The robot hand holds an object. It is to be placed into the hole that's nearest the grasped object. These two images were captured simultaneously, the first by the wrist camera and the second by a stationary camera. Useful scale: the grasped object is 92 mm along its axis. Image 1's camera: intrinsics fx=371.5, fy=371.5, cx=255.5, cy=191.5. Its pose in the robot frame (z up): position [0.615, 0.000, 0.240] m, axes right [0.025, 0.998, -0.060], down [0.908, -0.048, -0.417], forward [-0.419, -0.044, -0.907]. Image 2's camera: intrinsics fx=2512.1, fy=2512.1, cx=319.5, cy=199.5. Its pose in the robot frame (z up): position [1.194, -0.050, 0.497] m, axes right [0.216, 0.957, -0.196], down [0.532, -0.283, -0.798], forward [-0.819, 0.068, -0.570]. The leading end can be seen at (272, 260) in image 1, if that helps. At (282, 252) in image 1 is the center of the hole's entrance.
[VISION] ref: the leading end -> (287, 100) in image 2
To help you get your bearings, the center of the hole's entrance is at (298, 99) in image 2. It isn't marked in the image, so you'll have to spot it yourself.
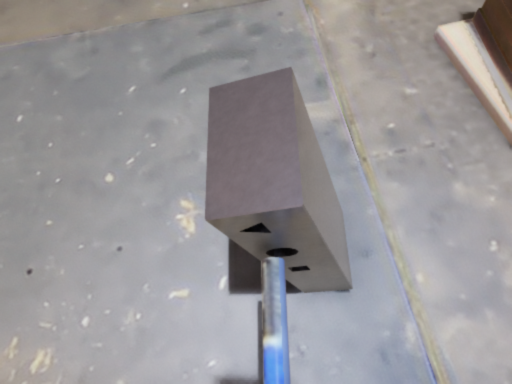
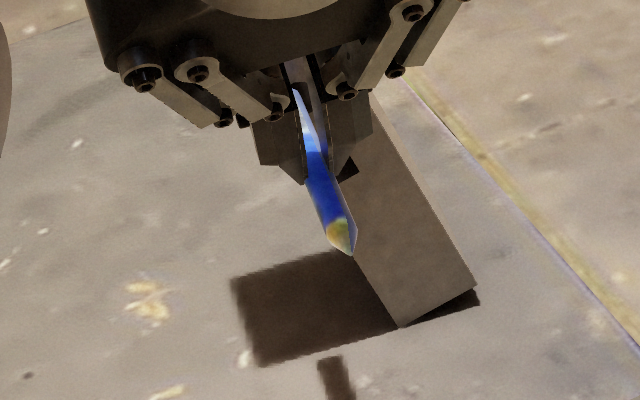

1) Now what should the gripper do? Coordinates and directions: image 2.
Tilt the object's rear end 5 degrees away from the camera, pivoting on its leading end. Shift the object 3 mm right and 4 mm away from the camera. Then slide it straight in.
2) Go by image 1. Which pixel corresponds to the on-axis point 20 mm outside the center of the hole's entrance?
(285, 308)
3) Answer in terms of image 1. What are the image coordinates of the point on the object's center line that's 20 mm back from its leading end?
(274, 318)
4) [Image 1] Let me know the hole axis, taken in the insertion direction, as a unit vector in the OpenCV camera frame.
[-0.03, -0.91, 0.42]
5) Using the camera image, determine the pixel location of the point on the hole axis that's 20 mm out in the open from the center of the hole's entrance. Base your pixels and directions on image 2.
(313, 134)
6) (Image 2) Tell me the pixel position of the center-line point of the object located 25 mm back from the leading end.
(303, 139)
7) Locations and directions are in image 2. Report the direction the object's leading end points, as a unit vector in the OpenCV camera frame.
[-0.19, -0.47, 0.86]
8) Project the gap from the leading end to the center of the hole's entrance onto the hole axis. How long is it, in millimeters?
4 mm
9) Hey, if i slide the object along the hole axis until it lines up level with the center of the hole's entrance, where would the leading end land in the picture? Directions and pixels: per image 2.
(284, 94)
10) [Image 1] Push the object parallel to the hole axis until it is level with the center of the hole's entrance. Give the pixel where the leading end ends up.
(272, 250)
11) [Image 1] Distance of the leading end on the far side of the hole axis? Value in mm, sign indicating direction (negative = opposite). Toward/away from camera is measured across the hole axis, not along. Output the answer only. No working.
-3
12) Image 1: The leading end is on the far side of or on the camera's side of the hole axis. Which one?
camera's side
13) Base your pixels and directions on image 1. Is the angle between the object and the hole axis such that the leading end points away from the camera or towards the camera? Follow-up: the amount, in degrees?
5 degrees away
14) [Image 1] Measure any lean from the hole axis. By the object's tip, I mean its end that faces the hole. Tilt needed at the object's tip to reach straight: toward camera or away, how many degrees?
Toward, 5°
